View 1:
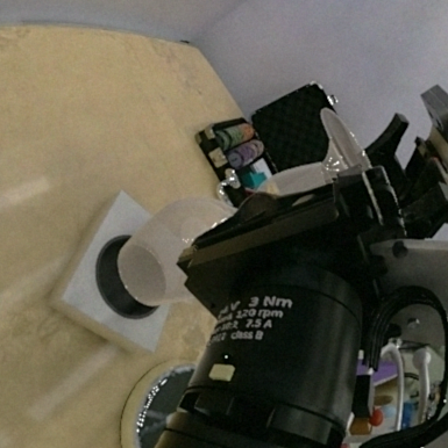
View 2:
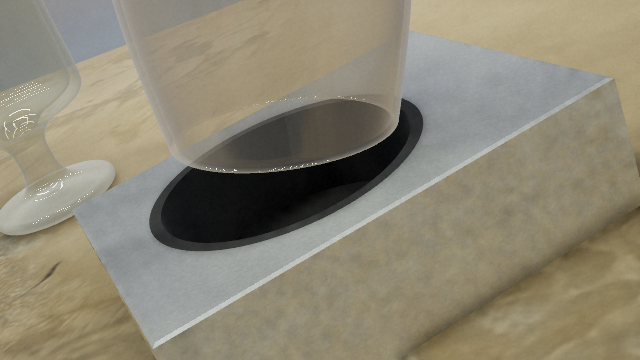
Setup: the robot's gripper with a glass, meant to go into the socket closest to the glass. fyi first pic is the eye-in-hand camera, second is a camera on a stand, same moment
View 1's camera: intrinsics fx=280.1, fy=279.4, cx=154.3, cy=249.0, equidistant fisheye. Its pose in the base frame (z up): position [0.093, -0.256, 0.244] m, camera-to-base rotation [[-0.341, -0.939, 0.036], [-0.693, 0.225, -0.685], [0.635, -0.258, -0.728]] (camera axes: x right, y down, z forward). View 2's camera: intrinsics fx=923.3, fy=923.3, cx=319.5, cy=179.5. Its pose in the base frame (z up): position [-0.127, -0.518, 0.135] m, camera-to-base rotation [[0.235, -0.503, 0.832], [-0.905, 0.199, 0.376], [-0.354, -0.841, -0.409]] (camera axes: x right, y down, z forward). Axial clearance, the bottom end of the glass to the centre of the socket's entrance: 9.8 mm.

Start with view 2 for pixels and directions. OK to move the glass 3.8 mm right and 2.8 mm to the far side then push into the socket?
Not yet. That move goes the wrong way. Tilt the glass's tail end 15 degrees left and 2 degrees to the near side, pivoting on its leading end. Move the glass 3.8 mm left and 2.8 mm to the far side. Then push it straight in.
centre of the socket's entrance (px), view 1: (133, 276)
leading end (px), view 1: (143, 273)
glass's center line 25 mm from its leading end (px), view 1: (164, 262)
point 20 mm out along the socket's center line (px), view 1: (146, 272)
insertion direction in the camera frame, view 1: [-0.64, 0.26, 0.73]
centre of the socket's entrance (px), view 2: (283, 164)
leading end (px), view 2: (284, 132)
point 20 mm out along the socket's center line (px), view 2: (255, 101)
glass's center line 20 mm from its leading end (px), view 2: (274, 60)
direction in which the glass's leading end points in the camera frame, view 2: [0.12, 0.93, 0.35]
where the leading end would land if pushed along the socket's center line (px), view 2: (297, 163)
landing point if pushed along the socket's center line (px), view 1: (137, 275)
